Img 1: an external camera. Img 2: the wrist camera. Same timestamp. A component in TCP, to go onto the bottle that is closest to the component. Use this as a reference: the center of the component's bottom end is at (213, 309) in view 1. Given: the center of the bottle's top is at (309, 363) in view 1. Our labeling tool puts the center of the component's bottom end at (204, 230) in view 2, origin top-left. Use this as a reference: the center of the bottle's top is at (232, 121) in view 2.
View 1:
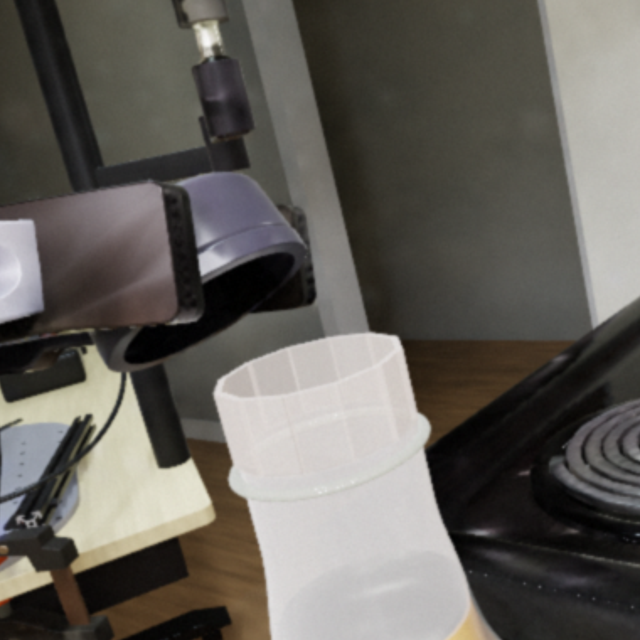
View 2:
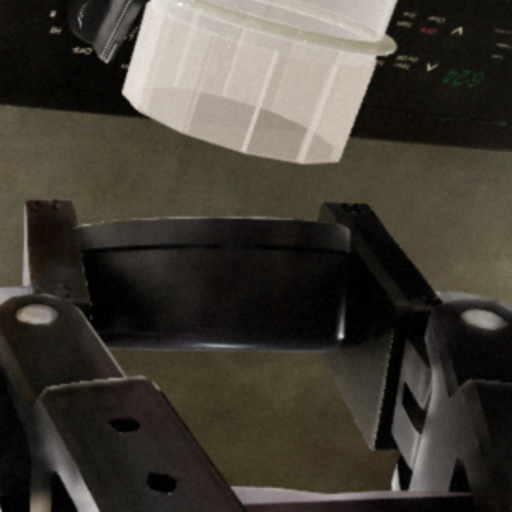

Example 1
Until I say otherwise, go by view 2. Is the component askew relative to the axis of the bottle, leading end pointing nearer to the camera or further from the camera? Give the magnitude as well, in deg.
24° further
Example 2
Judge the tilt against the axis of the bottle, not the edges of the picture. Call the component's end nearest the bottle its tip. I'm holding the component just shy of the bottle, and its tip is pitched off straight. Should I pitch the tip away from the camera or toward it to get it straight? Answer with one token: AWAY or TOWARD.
TOWARD
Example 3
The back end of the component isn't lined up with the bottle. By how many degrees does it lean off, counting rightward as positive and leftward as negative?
+18°
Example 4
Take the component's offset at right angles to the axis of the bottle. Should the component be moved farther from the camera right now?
Yes
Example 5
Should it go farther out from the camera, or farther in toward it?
Farther out from the camera, 14.6 mm.
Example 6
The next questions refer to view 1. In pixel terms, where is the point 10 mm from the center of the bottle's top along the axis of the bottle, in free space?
(296, 312)
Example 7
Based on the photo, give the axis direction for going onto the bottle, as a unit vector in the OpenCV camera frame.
[0.19, 0.95, 0.23]
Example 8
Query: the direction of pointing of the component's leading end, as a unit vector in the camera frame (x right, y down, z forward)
[0.58, 0.81, -0.08]
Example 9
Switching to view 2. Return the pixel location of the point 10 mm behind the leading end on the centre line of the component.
(205, 296)
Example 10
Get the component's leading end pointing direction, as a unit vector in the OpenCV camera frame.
[0.01, -1.00, 0.04]
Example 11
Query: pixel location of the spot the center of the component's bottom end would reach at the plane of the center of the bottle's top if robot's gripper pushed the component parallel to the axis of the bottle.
(233, 144)
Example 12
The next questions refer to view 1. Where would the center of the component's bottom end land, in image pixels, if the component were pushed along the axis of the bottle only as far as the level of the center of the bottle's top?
(232, 378)
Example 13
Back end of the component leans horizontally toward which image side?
Left
